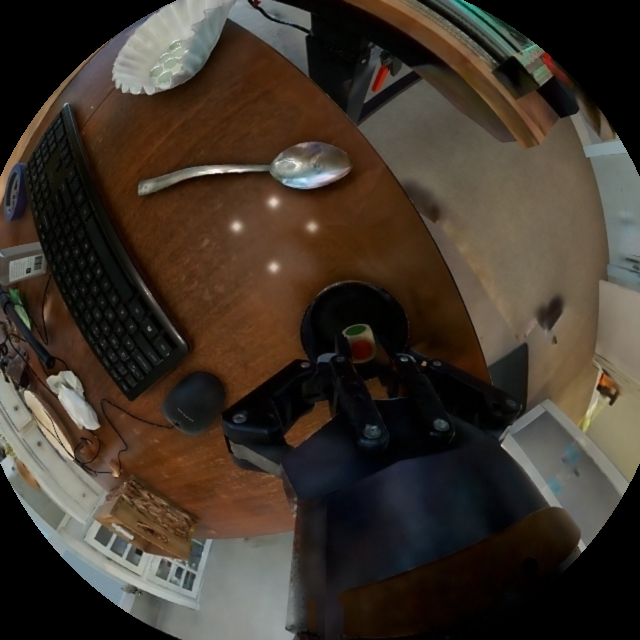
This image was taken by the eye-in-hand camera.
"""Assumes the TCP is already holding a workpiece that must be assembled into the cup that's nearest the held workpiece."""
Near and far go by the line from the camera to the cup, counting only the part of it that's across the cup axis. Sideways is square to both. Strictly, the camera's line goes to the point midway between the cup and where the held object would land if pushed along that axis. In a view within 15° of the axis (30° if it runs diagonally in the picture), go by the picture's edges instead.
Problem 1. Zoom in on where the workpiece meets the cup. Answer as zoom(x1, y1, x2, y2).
zoom(260, 210, 460, 410)
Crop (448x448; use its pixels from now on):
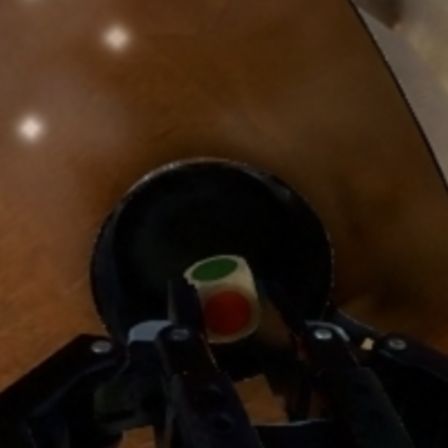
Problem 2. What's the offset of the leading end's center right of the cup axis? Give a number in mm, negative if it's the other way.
+0.1
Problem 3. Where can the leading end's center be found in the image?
(217, 284)
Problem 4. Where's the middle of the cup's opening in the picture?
(215, 281)
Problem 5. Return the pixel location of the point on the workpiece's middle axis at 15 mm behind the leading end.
(223, 304)
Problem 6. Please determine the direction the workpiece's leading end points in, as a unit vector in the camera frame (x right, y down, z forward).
[0.01, -0.34, 0.94]
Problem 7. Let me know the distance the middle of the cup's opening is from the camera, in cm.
18.4 cm
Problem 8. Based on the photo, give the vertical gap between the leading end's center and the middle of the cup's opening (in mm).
1.8 mm
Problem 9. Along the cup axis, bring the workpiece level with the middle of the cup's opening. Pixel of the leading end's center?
(216, 282)
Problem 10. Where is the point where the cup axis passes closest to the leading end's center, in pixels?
(216, 283)
